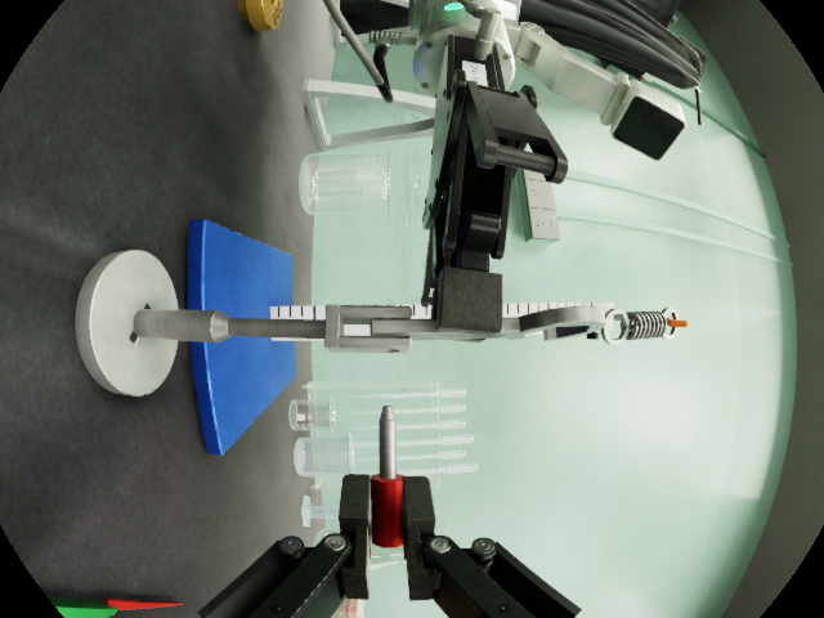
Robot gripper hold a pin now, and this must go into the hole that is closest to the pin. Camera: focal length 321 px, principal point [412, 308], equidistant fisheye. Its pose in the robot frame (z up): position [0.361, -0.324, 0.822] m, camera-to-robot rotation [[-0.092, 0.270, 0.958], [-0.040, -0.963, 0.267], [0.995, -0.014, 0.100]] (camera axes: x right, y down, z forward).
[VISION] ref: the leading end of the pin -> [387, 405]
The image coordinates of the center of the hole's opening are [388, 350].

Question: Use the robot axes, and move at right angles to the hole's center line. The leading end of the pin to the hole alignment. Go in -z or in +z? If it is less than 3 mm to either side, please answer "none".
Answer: none
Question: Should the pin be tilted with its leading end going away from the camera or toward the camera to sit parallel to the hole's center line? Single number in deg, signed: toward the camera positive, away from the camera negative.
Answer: -1
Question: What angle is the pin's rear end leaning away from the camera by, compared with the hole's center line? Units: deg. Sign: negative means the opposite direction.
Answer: +1
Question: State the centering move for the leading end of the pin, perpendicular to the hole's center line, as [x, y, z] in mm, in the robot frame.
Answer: [3.2, 0.0, 0.3]
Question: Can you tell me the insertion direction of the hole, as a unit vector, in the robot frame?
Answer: [0.00, 1.00, 0.03]
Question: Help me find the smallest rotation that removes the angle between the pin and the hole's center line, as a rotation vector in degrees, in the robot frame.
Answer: [0, 0, -1]
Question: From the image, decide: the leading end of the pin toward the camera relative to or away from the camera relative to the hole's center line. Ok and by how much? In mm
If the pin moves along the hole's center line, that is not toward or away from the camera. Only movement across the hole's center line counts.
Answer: Can't tell exactly from this view: probably between 9.0 mm toward and 3.0 mm away. I'd look again from closer, or from another side.
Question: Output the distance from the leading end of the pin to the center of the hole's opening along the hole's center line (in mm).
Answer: 16.9 mm
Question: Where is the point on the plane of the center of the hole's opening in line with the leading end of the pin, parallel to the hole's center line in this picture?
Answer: [387, 348]
